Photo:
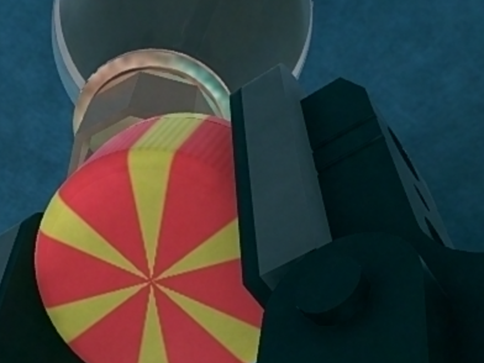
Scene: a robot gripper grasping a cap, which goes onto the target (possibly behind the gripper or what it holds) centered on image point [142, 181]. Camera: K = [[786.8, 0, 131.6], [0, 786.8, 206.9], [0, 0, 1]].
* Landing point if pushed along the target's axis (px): x=200, y=150
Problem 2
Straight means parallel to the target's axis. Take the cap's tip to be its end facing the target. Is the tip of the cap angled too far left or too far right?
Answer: Too far right
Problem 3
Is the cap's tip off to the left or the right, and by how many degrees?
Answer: The right, 12°
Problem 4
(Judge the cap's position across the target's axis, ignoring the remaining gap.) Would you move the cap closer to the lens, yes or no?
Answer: No
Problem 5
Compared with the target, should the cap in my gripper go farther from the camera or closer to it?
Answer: It should go farther from the camera.
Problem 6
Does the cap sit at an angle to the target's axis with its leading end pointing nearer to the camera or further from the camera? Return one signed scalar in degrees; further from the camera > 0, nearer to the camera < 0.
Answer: 13
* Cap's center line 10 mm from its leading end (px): x=170, y=257
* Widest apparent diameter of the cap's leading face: 242 px
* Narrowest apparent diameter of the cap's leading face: 222 px
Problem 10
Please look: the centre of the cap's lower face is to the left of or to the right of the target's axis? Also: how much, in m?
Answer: 0.0081 m right
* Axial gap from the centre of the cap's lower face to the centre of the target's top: 0.0234 m
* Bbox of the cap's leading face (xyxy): [77, 112, 313, 342]
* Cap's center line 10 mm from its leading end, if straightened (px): x=184, y=277
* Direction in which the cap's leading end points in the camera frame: [0.30, -0.27, 0.91]
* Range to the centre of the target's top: 12.7 cm
